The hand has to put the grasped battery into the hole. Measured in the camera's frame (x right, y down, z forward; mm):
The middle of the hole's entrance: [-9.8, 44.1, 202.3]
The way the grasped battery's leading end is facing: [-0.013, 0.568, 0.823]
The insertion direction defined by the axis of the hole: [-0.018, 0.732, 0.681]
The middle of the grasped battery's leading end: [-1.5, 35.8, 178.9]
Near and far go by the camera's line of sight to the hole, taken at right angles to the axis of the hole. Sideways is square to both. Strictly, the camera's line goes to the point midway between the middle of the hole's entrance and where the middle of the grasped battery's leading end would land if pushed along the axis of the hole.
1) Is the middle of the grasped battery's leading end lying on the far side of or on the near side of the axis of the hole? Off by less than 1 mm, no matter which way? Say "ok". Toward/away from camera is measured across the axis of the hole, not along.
Near side
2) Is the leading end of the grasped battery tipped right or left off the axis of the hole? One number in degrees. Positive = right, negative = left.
1
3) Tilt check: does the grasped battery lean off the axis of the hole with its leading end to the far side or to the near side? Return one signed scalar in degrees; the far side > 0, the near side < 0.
12
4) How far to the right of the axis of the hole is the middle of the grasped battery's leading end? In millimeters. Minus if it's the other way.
8
